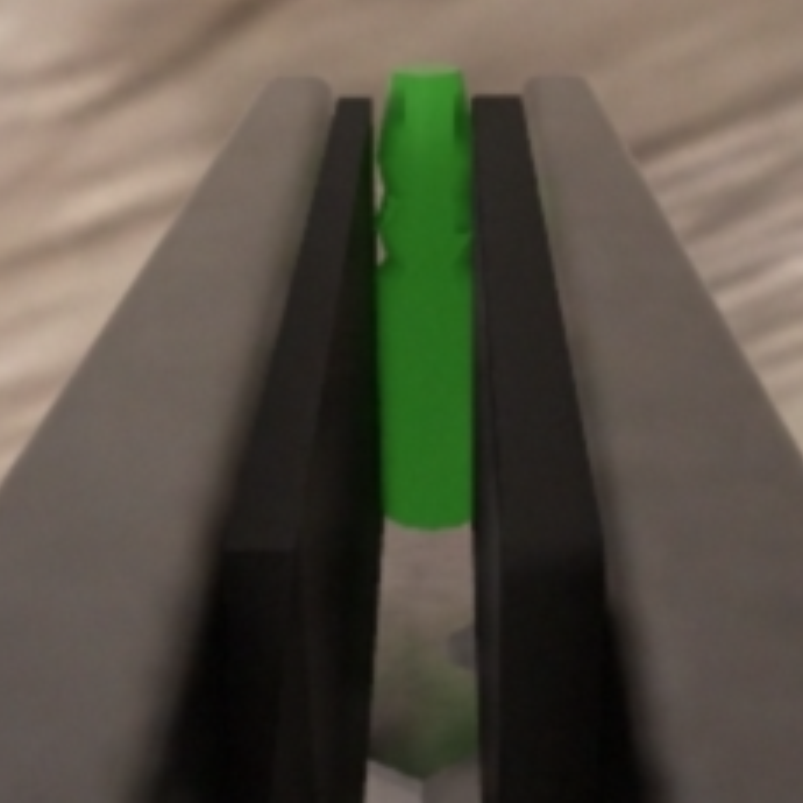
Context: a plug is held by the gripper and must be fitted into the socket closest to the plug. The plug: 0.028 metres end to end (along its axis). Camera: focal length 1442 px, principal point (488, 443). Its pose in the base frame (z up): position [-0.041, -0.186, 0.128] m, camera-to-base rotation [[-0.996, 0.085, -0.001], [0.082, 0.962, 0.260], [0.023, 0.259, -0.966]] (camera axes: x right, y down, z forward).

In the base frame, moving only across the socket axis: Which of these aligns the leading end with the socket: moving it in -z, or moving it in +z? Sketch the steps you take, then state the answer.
Move right ≈ 4.4 mm, along [-1.00, 0.00, -0.02]
Move away from the camera ≈ -5.6 mm, along [0.02, 0.00, -1.00]
z: 4.4 × -0.02 + -5.6 × -1.0 = 5.5 mm
Answer: +z
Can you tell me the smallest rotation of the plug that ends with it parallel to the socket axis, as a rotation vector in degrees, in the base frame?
[9, 0, 5]
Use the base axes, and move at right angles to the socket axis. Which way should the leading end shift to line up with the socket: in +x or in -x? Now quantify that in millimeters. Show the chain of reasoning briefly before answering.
Move right ≈ 4.4 mm, along [-1.00, 0.00, -0.02]
Move away from the camera ≈ -5.6 mm, along [0.02, 0.00, -1.00]
x: 4.4 × -1.0 + -5.6 × 0.02 = -4.5 mm
Answer: -x, 4.5 mm
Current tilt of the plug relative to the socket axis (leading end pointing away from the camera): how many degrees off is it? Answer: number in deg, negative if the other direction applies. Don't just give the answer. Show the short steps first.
If it were straight, the plug would be seen about 73° from end-on
It's seen about 63° from end-on
Its back end leans 73 - 63 = 10° toward the camera, so its leading end points away from the camera
Answer: 10
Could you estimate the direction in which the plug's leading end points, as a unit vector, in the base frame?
[0.08, 0.98, -0.16]
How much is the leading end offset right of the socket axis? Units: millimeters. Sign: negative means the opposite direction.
-4.4
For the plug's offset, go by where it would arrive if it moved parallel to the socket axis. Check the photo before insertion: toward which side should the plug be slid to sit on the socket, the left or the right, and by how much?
The right, 4.4 mm
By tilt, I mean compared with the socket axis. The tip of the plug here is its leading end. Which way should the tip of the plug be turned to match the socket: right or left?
Right
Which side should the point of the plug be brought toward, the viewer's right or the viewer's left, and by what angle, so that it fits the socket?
The viewer's right, 4°
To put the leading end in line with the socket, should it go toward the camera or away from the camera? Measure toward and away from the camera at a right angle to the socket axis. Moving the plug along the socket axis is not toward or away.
toward
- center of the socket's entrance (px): (513, 642)
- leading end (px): (432, 507)
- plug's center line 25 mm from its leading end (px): (426, 121)
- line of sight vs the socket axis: 67 degrees
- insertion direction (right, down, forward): [0.08, 0.96, 0.26]
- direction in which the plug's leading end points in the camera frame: [0.00, 0.91, 0.41]
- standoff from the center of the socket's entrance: 7.6 mm
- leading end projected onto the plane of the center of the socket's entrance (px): (443, 616)
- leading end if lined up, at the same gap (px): (504, 527)
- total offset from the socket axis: 7.1 mm
